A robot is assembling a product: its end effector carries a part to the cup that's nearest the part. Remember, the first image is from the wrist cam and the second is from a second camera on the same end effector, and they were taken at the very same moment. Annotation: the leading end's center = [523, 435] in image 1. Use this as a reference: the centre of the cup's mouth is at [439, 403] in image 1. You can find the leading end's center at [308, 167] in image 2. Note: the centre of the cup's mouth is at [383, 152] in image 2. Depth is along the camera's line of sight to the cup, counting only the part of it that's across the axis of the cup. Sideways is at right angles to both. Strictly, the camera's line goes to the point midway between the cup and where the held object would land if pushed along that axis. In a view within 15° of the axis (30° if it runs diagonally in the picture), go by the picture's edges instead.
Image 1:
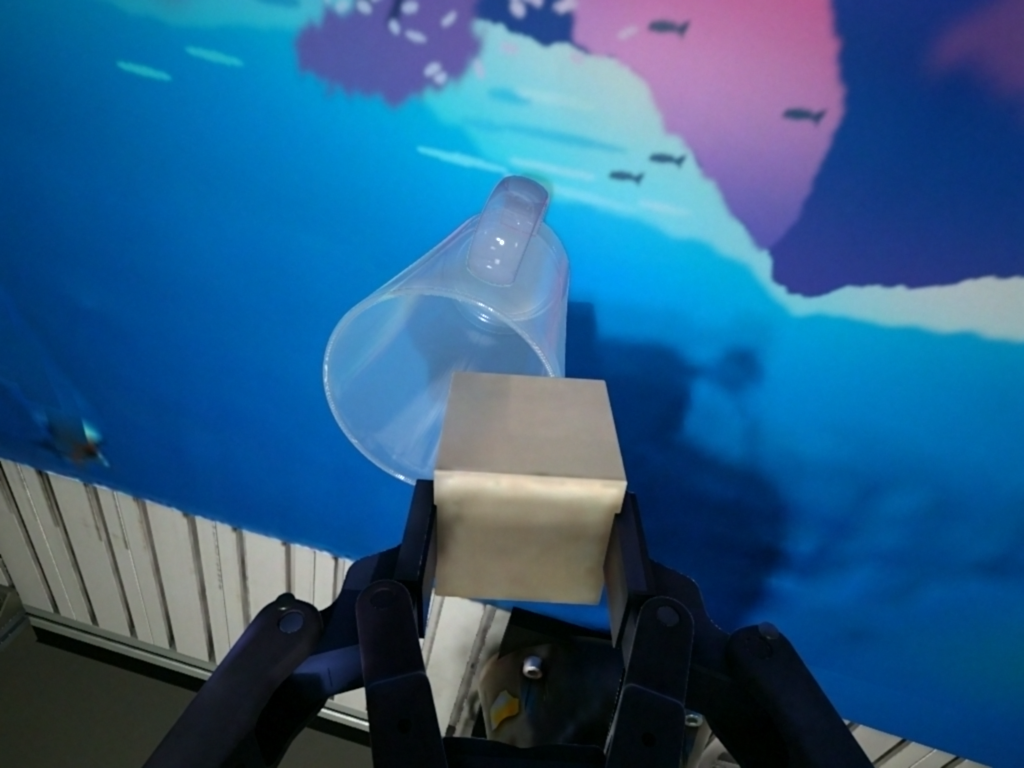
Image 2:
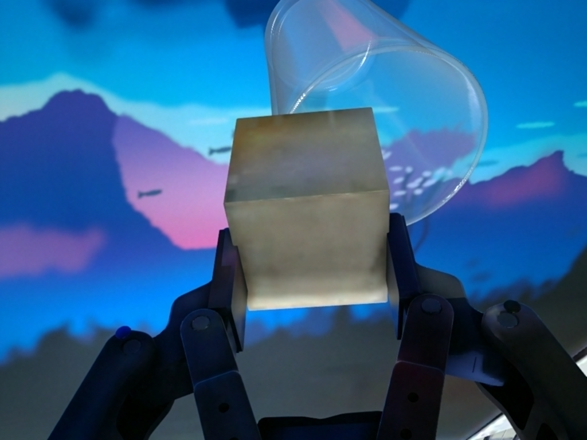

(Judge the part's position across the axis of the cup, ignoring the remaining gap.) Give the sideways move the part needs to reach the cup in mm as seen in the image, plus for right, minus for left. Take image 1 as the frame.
-32 mm
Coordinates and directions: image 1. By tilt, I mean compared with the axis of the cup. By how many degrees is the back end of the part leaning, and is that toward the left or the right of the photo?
9°, toward the right.
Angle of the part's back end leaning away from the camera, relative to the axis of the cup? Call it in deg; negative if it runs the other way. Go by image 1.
-3
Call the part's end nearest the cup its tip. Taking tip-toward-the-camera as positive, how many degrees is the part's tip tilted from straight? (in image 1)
-3 degrees
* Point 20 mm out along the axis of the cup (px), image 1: [422, 437]
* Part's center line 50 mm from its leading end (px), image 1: [523, 545]
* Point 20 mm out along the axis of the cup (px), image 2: [399, 179]
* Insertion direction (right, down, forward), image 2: [-0.17, -0.62, 0.76]
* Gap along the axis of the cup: 6 mm
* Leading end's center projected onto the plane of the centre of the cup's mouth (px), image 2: [306, 159]
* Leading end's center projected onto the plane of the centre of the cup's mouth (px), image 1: [526, 425]
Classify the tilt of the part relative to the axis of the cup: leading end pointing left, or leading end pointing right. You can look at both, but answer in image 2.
Right
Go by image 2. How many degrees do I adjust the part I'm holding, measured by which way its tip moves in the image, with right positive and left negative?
-10°
